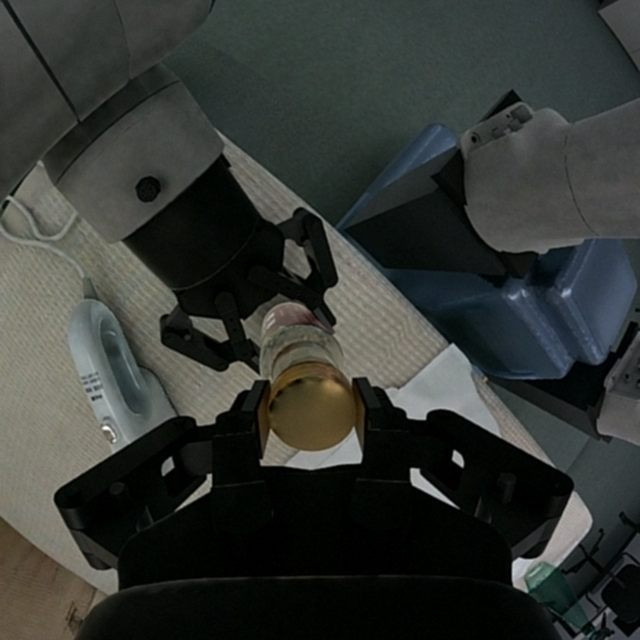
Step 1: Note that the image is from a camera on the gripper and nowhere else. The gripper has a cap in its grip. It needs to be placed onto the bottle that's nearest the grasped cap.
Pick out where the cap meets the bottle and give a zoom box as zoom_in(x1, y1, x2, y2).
zoom_in(270, 300, 420, 450)
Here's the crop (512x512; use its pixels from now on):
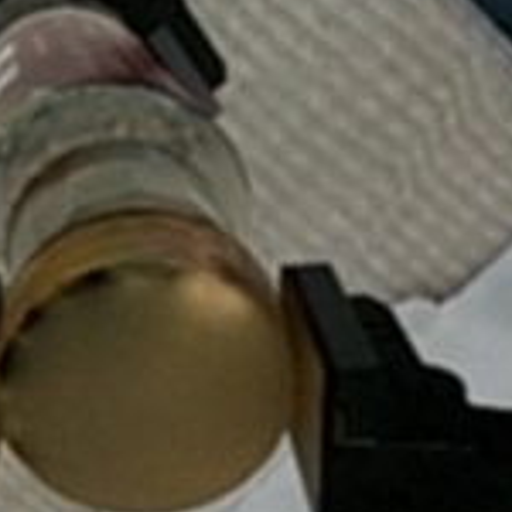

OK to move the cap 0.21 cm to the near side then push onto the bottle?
Not yet. Tilt the cap's back end 10 degrees right and 3 degrees to the near side, pivoting on its leading end. Then make that move, and guide it straight on.
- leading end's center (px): (142,335)
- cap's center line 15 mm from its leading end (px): (142,389)
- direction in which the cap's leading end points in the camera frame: [-0.02, -0.26, 0.96]
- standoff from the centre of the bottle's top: 0.81 cm
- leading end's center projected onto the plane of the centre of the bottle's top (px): (134,314)
